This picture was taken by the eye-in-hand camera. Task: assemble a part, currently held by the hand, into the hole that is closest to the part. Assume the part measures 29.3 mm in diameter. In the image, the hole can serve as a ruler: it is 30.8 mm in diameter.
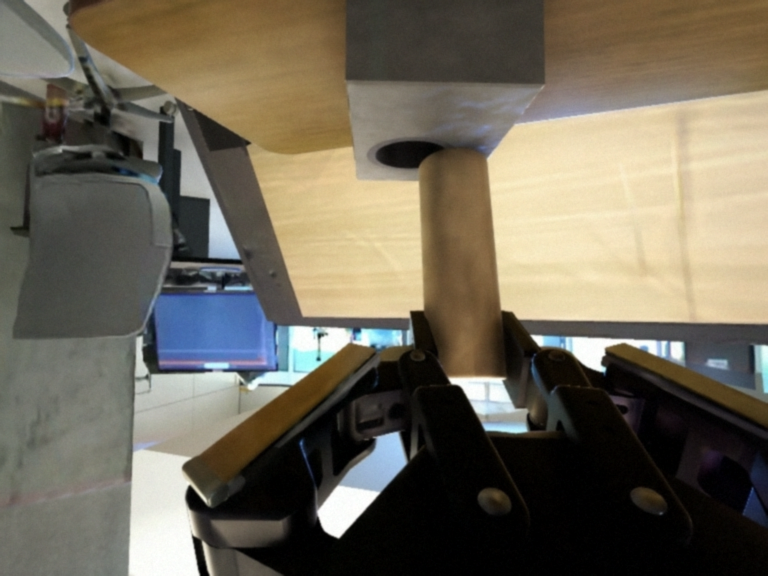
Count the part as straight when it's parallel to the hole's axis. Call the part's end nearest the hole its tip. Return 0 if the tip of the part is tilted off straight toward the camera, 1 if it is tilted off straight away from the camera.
1

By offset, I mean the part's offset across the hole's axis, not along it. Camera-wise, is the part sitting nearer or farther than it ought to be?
farther

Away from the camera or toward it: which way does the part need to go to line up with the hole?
toward

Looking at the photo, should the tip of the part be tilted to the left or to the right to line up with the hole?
To the right.

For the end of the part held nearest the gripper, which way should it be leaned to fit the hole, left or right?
left

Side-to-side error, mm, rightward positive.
17.3 mm

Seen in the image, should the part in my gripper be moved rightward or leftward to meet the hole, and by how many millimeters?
Leftward, 17.3 mm
